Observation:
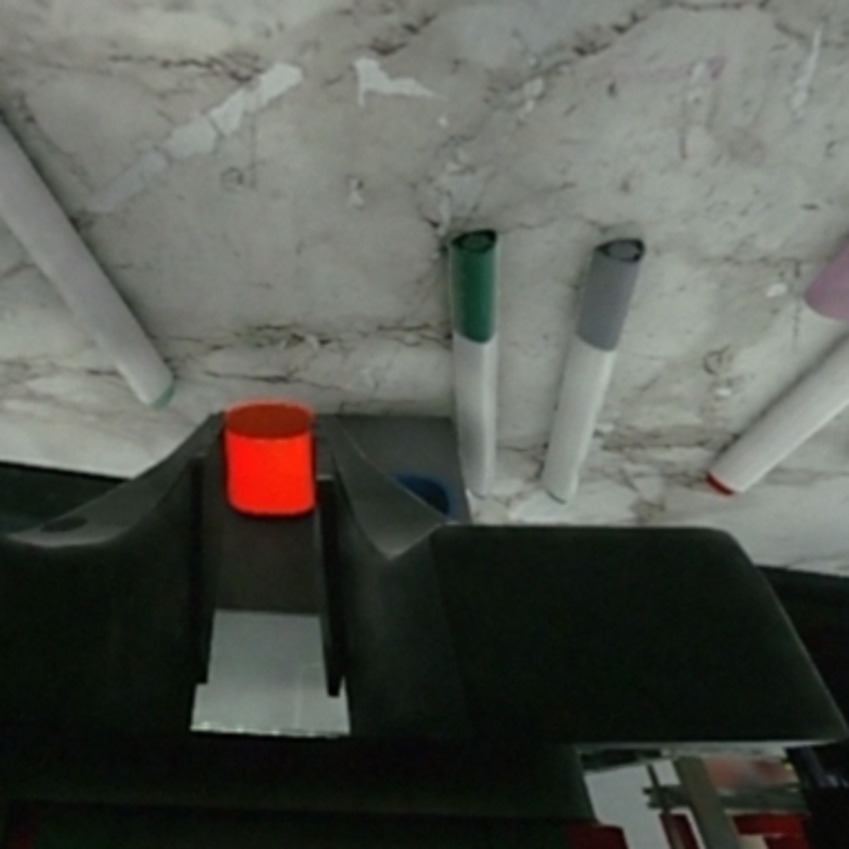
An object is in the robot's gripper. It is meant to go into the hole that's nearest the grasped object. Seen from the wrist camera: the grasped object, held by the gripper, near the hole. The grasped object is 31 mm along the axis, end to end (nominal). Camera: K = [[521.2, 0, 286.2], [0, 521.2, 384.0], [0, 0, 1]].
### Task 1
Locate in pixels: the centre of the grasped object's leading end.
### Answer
(273, 491)
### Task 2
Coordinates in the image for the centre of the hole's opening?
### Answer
(273, 495)
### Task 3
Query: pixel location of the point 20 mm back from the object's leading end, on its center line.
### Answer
(270, 446)
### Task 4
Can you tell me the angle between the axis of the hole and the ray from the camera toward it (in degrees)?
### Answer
31
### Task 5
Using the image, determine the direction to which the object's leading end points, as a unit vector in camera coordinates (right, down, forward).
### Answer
[0.03, 0.76, 0.65]
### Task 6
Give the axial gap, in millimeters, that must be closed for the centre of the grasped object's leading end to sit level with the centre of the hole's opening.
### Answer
8.7 mm
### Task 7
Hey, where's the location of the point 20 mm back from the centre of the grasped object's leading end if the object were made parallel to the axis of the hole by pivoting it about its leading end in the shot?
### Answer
(270, 453)
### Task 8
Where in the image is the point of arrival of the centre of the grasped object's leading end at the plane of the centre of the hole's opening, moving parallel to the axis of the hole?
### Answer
(274, 505)
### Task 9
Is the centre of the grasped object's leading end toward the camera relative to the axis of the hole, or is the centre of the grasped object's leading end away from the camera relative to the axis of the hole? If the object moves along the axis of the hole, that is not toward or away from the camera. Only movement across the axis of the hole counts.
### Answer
Toward
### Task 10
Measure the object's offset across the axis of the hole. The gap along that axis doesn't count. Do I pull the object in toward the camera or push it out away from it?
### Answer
Push it out away from the camera, 3.5 mm.
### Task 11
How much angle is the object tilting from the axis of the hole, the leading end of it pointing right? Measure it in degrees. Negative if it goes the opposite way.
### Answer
-1
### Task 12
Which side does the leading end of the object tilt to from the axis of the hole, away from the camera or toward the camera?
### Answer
Toward
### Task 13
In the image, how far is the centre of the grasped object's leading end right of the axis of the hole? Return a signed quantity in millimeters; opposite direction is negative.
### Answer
0.3
